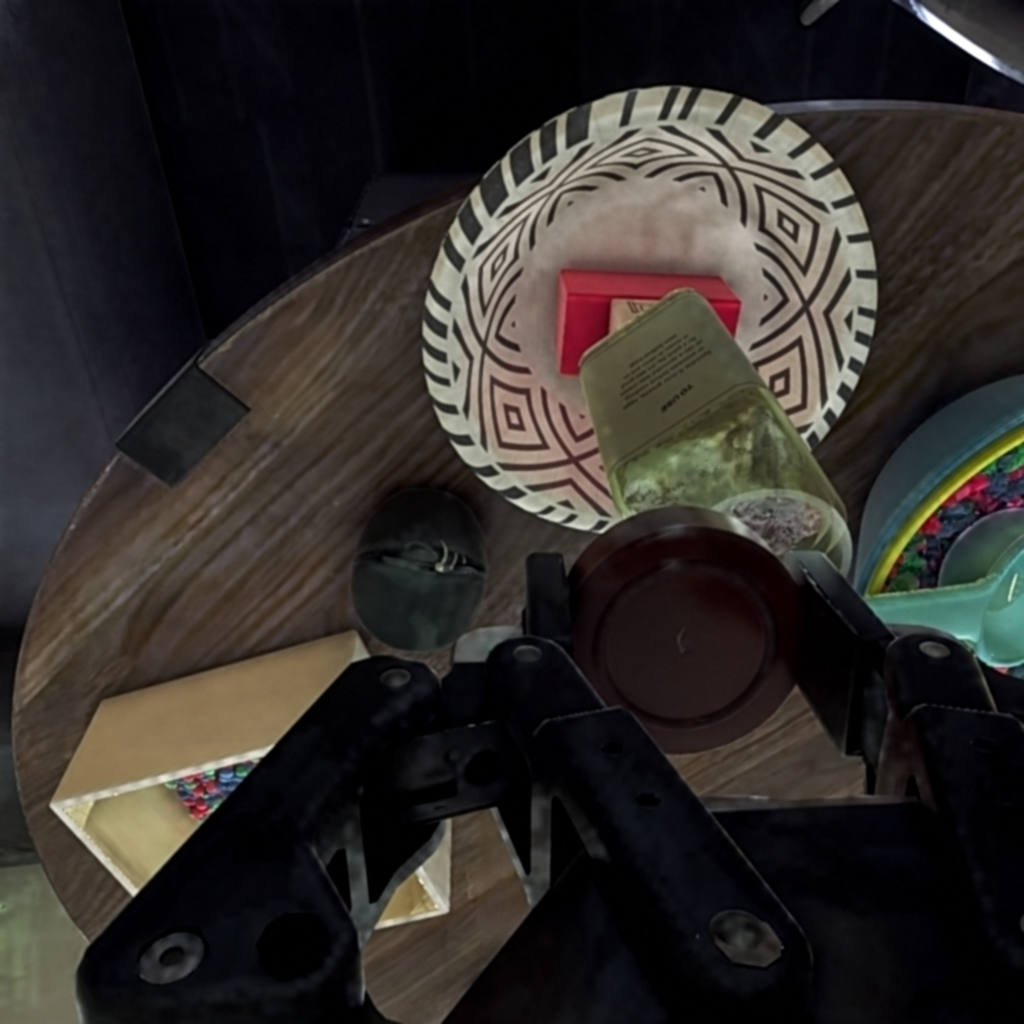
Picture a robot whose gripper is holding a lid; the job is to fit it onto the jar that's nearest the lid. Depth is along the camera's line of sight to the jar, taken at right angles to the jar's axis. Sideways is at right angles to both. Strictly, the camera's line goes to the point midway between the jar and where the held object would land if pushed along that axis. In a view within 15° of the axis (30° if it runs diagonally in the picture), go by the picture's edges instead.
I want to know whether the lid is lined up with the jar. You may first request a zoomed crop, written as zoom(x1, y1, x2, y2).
zoom(350, 280, 930, 860)
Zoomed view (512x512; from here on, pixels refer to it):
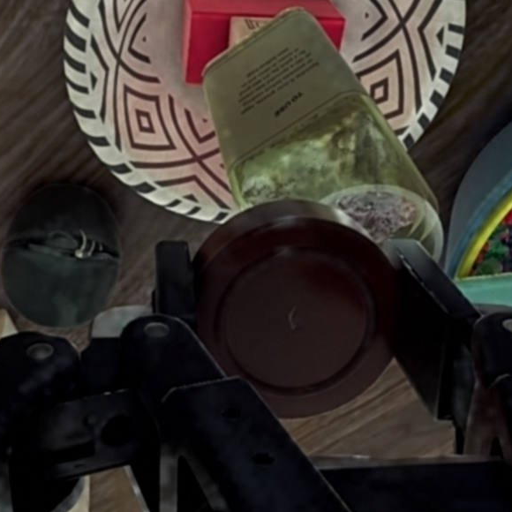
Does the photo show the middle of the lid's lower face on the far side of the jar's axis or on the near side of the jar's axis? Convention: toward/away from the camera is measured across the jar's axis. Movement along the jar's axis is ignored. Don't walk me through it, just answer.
near side
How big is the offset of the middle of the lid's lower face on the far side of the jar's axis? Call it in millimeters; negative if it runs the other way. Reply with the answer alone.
-8.8
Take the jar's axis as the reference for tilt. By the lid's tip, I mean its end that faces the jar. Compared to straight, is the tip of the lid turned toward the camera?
No
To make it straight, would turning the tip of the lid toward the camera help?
Yes
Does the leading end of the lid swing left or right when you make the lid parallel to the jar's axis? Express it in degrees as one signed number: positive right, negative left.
4
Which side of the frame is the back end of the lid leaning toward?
Right
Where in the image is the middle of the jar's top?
(361, 254)
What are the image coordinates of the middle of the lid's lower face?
(284, 298)
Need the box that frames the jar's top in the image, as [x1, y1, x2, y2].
[279, 184, 442, 316]
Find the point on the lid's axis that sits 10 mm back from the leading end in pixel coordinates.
(293, 319)
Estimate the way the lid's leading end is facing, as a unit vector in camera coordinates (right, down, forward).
[-0.01, -0.32, 0.95]
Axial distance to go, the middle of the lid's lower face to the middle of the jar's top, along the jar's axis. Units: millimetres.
15.8 mm
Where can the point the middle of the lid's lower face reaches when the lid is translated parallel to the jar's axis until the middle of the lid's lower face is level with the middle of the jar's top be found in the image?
(271, 255)
